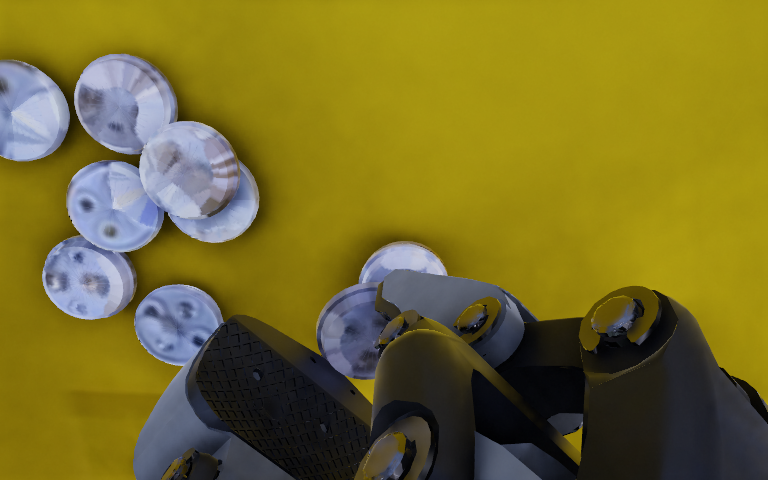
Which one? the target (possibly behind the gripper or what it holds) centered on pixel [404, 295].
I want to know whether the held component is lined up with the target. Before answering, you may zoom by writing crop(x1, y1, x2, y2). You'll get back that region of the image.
crop(270, 170, 560, 460)
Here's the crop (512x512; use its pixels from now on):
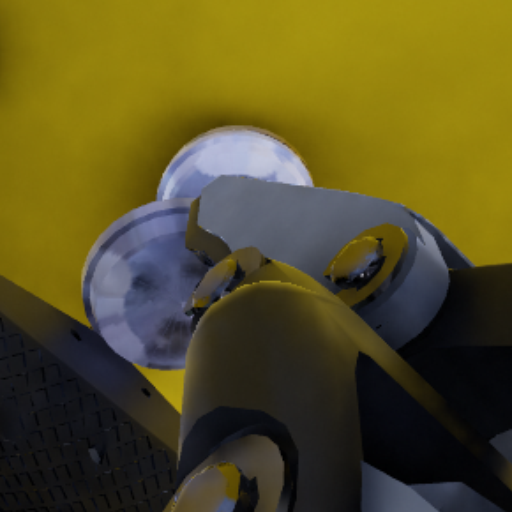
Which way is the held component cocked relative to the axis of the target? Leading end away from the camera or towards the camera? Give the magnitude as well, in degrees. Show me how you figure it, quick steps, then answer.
Leading end at (173, 275)
10 mm back along its center line: (185, 319)
If it were straight, that would be at (170, 311)
The difference has a component of 8.8 px away from the camera
At about 6.71 px/mm, that's 8.8 / 6.71 = 1.3 mm
Its rear end leans asin(1.3 / 10) = 7° that way, so its leading end points towards the camera
Final answer: 7 degrees towards
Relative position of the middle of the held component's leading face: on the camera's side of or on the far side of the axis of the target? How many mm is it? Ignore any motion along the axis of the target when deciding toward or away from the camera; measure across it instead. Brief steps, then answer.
Leading end at (173, 275), target at (237, 221)
Gap along the axis ≈ 16.2 mm
Pushed straight on, it lands at (176, 226)
Its miss has a component of 4.9 px away from the camera
Scale that way ≈ 5.82 px/mm
Offset = 4.9 / 5.82 = 0.8 mm
Final answer: 0.8 mm to the far side
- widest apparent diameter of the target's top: 149 px
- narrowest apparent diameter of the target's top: 135 px
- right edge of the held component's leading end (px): (263, 264)
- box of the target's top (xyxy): [163, 151, 311, 286]
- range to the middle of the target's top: 15.1 cm
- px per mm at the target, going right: 6.4
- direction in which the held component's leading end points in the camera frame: [-0.19, -0.44, 0.88]
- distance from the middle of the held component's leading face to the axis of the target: 9.5 mm
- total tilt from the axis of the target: 13 degrees
